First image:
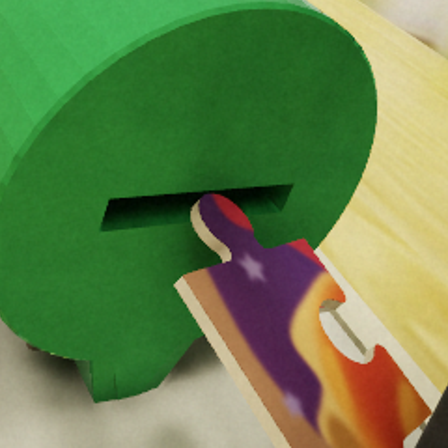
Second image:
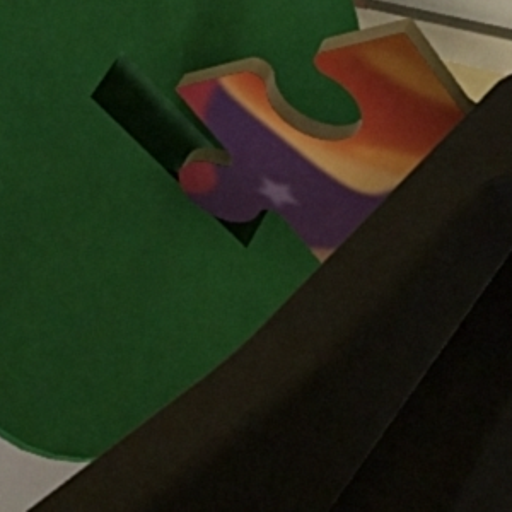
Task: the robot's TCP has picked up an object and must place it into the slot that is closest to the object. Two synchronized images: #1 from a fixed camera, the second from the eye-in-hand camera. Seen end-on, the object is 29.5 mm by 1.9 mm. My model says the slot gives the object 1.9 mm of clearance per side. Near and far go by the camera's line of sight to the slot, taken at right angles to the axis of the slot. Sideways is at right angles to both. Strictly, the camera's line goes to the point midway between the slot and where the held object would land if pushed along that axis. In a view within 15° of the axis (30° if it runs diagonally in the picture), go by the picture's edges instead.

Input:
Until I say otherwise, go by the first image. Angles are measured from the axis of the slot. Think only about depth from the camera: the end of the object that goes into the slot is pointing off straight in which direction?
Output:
Toward the camera
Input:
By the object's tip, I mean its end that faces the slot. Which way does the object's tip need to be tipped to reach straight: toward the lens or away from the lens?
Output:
Away from the lens, by 20°.
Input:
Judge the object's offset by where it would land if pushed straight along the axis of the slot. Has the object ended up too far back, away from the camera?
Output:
No
